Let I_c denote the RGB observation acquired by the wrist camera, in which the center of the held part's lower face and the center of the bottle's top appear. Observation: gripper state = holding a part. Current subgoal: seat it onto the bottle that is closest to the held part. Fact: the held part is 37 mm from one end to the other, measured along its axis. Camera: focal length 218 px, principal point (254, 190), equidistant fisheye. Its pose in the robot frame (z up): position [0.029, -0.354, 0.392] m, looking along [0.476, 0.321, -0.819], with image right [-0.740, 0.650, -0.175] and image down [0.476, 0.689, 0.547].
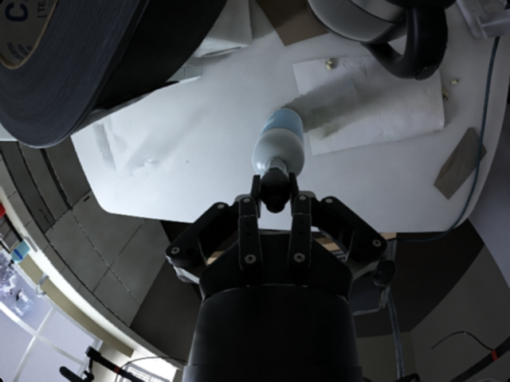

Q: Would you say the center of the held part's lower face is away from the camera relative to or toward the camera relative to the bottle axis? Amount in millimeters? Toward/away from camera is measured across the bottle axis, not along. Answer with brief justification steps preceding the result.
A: Leading end at (274, 182), bottle at (275, 175)
Gap along the axis ≈ 23.1 mm
Pushed straight on, it lands at (277, 171)
Its miss has a component of 4.1 px toward the camera
Scale that way ≈ 0.84 px/mm
Offset = 4.1 / 0.84 = 4.9 mm
=> Toward, 4.9 mm

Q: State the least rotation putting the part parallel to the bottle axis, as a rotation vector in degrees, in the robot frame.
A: [5, 4, 0]

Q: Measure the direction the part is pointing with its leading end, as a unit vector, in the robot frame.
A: [0.08, -0.08, -0.99]

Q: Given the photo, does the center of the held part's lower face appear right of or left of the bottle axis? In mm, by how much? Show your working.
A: Leading end at (274, 182), bottle at (275, 175)
Gap along the axis ≈ 23.1 mm
Pushed straight on, it lands at (277, 171)
Its miss has a component of 1.2 px right
Scale that way ≈ 0.97 px/mm
Offset = 1.2 / 0.97 = 1.2 mm
=> Right, 1.2 mm
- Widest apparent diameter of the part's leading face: 29 px
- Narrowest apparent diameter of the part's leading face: 25 px
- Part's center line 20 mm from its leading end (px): (275, 195)
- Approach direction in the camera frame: [0.17, -0.55, 0.82]
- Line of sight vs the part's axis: 32 degrees
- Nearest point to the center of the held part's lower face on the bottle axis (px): (272, 186)
